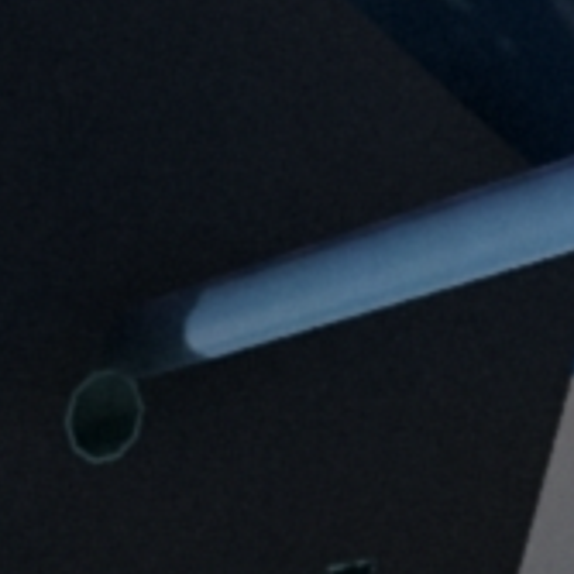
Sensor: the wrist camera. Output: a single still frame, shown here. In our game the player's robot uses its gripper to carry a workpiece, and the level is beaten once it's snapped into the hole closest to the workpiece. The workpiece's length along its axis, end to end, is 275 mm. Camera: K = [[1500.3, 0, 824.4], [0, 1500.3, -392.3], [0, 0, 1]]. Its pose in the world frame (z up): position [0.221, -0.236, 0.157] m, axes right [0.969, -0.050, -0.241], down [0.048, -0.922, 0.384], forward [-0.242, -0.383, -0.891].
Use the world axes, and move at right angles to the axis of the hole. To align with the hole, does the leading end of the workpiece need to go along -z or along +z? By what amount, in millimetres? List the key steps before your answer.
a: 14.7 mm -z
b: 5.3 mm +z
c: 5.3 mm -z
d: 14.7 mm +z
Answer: Move toward the bottom of the picture ≈ 5.8 mm, along [0.40, -0.72, 0.57]
Move to the far side ≈ -2.4 mm, along [0.28, -0.49, -0.82]
z: 5.8 × 0.57 + -2.4 × -0.82 = 5.3 mm
Answer: b

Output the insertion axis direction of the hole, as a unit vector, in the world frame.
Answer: [-0.87, -0.49, 0.00]

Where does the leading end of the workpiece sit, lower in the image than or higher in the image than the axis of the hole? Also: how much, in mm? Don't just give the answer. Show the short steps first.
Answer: Leading end at [135, 342], hole at [105, 415]
Gap along the axis ≈ 2.7 mm
Pushed straight in, it lands at [118, 348]
Its miss has a component of 60.7 px toward the top of the picture
Scale that way ≈ 10.43 px/mm
Offset = 60.7 / 10.43 = 5.8 mm
Answer: 5.8 mm higher

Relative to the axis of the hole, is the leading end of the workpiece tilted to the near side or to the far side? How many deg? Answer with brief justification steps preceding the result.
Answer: If it were straight, the workpiece would be seen about 36° from end-on
It's seen about 31° from end-on
Its back end leans 36 - 31 = 5° to the near side, so its leading end points to the far side
Answer: 5° to the far side

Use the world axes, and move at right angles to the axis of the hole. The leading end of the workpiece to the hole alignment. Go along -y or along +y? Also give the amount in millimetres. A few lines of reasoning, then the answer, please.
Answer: Move toward the bottom of the picture ≈ 5.8 mm, along [0.40, -0.72, 0.57]
Move to the far side ≈ -2.4 mm, along [0.28, -0.49, -0.82]
y: 5.8 × -0.72 + -2.4 × -0.49 = -3.0 mm
Answer: 3.0 mm -y

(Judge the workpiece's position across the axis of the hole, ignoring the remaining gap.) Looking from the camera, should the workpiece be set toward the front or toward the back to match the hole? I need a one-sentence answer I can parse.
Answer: It should be set toward the front.

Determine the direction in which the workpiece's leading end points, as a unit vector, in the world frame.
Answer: [-0.85, -0.52, -0.07]
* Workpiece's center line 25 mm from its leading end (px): [282, 296]
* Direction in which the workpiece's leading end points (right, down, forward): [-0.78, 0.41, 0.47]
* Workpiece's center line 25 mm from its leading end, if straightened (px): [299, 287]
